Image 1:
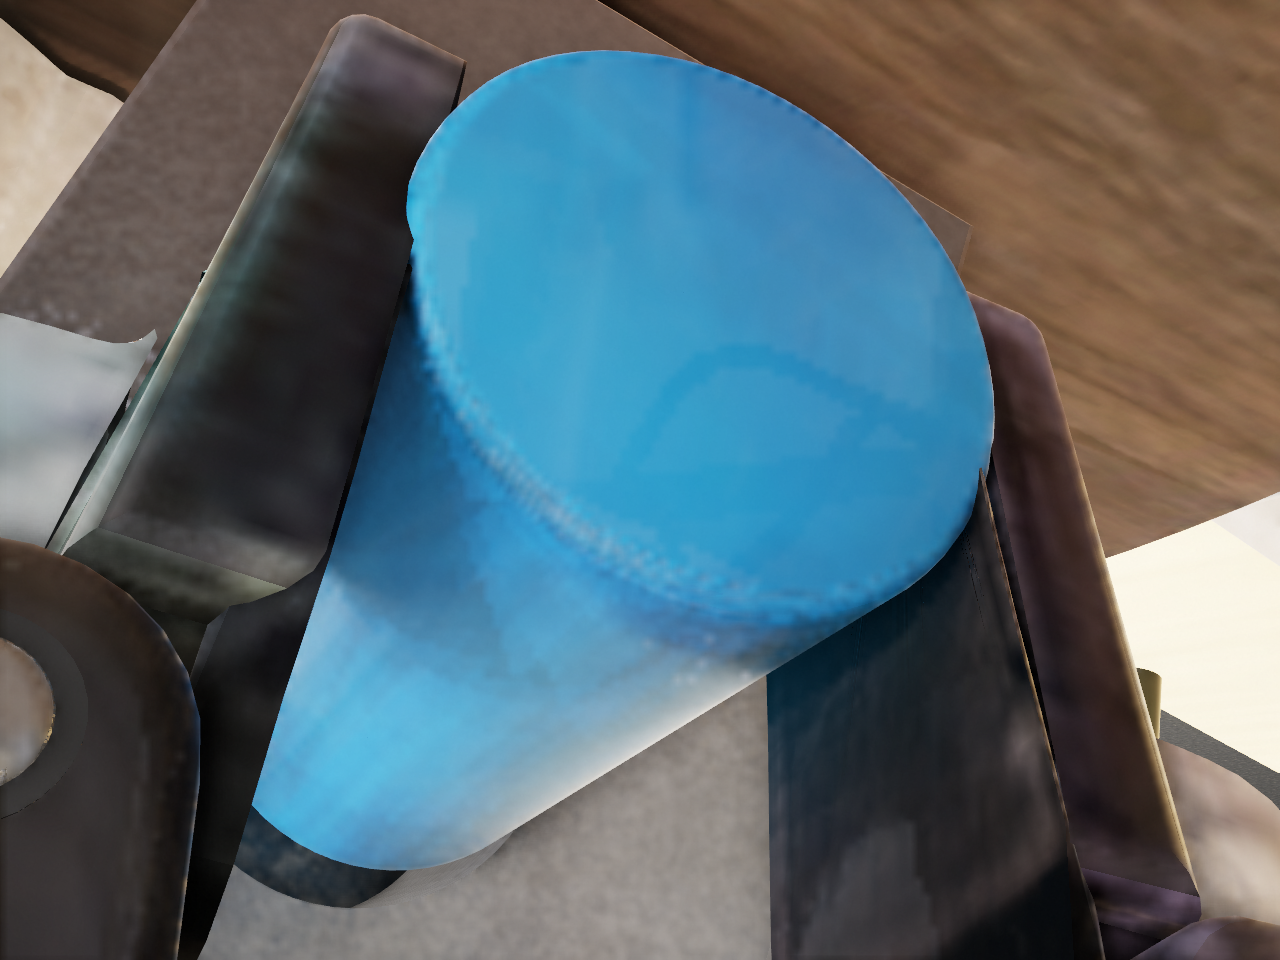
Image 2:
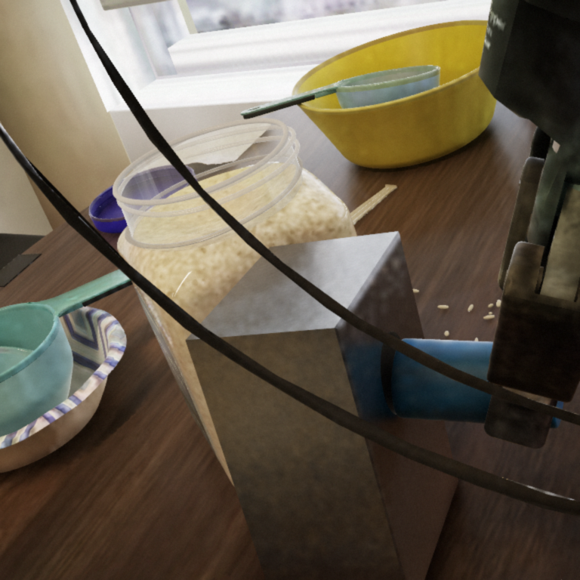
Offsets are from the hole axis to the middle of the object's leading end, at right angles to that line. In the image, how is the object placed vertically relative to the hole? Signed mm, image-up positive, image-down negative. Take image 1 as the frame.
+2 mm
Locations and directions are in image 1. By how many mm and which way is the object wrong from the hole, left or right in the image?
1 mm right
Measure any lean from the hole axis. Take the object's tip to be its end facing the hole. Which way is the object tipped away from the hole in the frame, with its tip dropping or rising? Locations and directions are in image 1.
dropping
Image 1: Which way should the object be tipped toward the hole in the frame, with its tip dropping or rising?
rising
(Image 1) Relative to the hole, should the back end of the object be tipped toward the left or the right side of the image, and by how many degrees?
Toward the left side, 2.6 degrees
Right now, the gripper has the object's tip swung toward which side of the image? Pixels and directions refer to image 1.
Left
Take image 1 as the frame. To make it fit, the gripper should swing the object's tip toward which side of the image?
Right
